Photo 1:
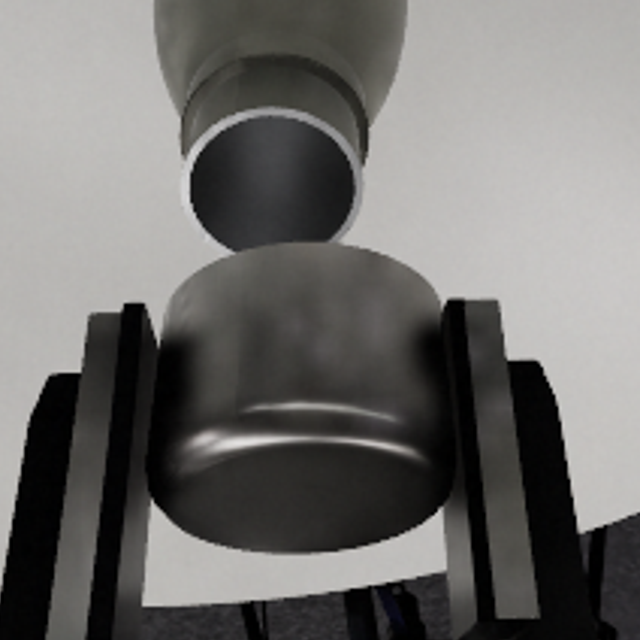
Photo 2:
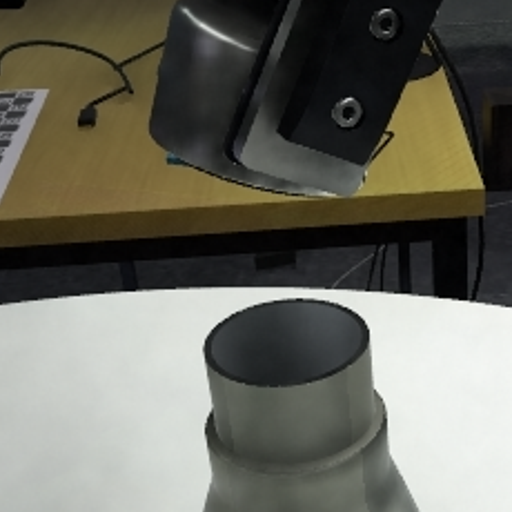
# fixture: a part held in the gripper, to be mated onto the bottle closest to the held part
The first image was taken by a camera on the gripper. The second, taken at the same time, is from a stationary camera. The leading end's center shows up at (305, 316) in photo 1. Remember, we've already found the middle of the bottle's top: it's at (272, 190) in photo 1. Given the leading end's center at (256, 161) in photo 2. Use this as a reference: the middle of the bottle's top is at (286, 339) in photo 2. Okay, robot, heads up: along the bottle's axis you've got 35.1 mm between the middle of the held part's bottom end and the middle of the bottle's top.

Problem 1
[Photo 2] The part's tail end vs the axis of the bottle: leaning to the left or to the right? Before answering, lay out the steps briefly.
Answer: Leading end at (256, 161)
10 mm back along its center line: (269, 108)
If it were straight, that would be at (250, 108)
The difference has a component of 19.0 px to the right
At about 5.71 px/mm, that's 19.0 / 5.71 = 3.3 mm
Its tail end leans asin(3.3 / 10) = 19° that way, so its leading end points to the left
=> right
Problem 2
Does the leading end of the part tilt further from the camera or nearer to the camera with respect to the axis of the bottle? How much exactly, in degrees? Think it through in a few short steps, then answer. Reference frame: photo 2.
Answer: If it were straight, the part would be seen about 68° from end-on
It's seen about 75° from end-on
Its tail end leans 75 - 68 = 7° further from the camera, so its leading end points nearer to the camera
=> nearer, 7°
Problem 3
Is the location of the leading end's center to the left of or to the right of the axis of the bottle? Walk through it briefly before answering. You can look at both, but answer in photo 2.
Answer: Leading end at (256, 161), bottle at (286, 339)
Gap along the axis ≈ 35.1 mm
Pushed straight on, it lands at (275, 326)
Its miss has a component of 9.6 px to the left
Scale that way ≈ 5.17 px/mm
Offset = 9.6 / 5.17 = 1.9 mm
=> left
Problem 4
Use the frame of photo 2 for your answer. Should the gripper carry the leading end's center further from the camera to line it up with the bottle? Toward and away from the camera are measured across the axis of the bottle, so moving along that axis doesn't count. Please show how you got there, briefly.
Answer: Photo 2: leading end at (256, 161), bottle at (286, 339)
Photo 1: leading end at (305, 316), bottle at (272, 190)
Let g be the gap along the axis, d the offset away from photo 2's camera, and s the offset to the right in photo 2
s ≈ -1.9 mm
In photo 2 it looks 32.6 mm out along the axis: 0.85 g + 0.53 d = 32.6
In photo 1 it looks 5.6 mm across the axis (right is positive): 0.98 d - 0.22 s = 5.6
Solving: g = 35.1 mm, d = 5.3 mm
=> no
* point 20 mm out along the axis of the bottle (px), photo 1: (268, 256)
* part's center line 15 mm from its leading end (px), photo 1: (305, 417)
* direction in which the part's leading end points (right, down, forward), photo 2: [-0.28, 0.90, 0.34]
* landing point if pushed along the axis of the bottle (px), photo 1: (304, 188)
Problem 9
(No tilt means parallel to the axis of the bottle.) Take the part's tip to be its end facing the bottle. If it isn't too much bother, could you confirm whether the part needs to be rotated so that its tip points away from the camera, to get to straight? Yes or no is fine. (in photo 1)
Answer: Yes
